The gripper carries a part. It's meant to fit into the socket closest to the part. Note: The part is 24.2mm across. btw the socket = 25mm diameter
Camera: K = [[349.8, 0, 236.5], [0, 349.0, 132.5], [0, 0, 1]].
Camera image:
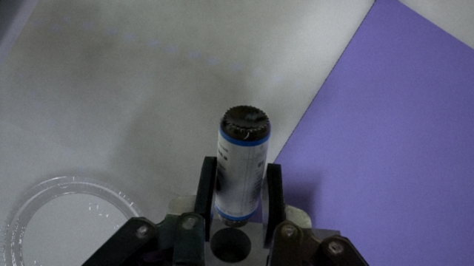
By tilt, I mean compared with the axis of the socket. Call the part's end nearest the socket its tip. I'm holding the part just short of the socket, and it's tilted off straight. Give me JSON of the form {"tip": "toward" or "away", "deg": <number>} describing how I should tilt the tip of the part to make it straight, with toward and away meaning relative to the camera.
{"tip": "toward", "deg": 2.0}
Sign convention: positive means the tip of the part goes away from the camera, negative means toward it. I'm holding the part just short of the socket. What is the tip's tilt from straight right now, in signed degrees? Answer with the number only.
2.0
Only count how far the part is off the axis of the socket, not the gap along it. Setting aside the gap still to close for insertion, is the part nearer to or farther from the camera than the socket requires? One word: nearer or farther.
farther
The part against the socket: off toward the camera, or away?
away
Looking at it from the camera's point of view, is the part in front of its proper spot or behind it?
behind
